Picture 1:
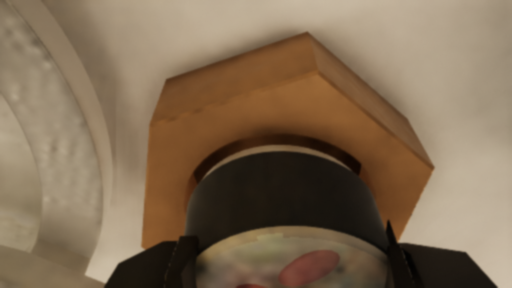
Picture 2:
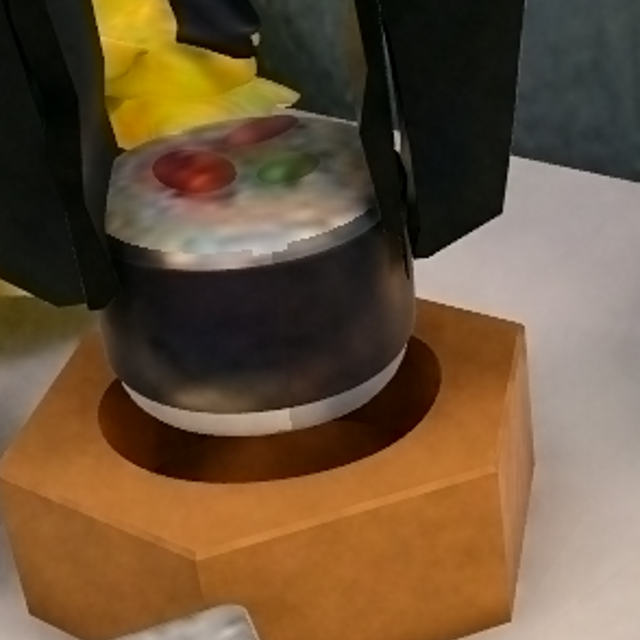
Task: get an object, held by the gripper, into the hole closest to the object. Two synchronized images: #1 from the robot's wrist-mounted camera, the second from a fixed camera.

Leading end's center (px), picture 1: (278, 204)
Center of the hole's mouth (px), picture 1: (279, 211)
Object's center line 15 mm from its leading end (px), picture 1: (283, 268)
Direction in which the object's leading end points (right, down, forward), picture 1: [-0.02, -0.60, 0.80]
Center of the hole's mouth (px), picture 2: (267, 392)
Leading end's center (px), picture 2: (263, 365)
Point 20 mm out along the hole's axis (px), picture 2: (239, 223)
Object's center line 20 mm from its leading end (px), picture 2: (237, 202)
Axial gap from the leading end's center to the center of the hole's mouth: 2 mm
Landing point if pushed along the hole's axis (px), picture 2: (265, 378)
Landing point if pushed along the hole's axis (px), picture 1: (278, 198)
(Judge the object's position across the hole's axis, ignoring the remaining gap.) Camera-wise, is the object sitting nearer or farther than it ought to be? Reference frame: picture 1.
nearer
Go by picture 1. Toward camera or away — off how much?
3 mm toward the camera.
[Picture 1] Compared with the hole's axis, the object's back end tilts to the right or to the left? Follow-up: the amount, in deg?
0 deg
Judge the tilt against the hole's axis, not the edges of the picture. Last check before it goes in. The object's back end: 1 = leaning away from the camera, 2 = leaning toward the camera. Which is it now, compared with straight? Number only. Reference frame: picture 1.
1
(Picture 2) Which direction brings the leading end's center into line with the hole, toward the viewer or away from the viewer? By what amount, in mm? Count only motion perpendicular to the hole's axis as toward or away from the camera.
Toward, 3 mm
